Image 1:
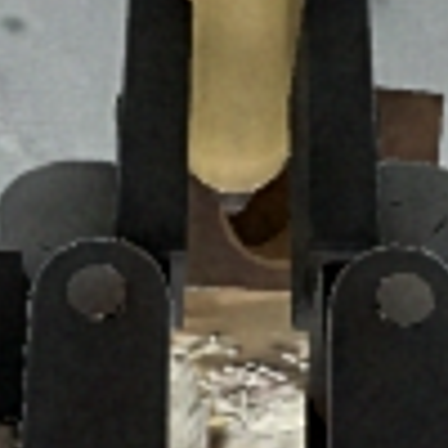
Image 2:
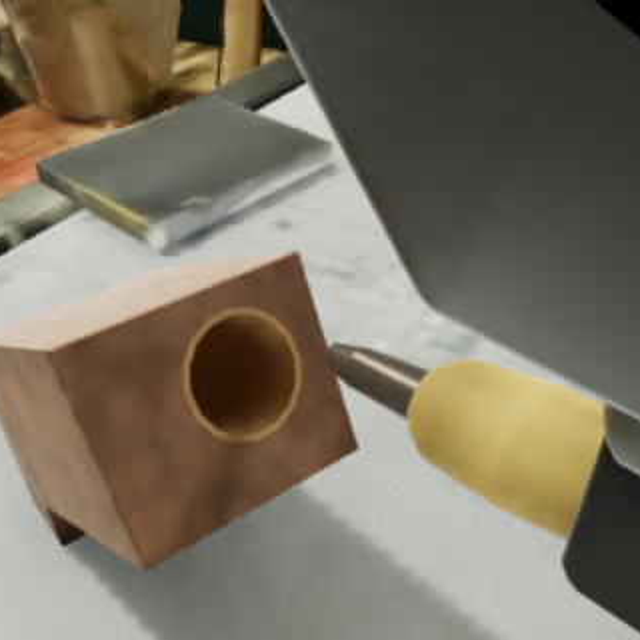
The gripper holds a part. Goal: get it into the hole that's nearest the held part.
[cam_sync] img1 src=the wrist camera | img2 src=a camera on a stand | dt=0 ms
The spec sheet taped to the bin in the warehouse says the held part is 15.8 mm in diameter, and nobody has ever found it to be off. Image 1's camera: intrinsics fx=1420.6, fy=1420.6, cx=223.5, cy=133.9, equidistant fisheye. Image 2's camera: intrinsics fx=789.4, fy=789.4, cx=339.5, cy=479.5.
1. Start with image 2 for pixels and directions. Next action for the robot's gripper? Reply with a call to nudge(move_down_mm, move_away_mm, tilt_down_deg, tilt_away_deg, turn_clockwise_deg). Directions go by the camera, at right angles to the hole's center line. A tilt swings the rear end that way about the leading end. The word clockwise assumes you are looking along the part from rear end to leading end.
nudge(3.9, -7.9, -17, -18, 0)
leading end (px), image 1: (232, 201)
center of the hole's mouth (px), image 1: (282, 204)
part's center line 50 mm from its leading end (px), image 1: (240, 32)
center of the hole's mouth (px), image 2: (245, 375)
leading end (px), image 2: (331, 354)
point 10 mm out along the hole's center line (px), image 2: (281, 380)
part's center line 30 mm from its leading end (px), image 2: (519, 442)
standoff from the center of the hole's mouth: 9.6 mm
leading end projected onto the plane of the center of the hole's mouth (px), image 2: (294, 352)
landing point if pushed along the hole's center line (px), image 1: (223, 200)
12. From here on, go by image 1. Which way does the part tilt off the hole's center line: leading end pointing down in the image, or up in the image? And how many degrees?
down, 23 deg
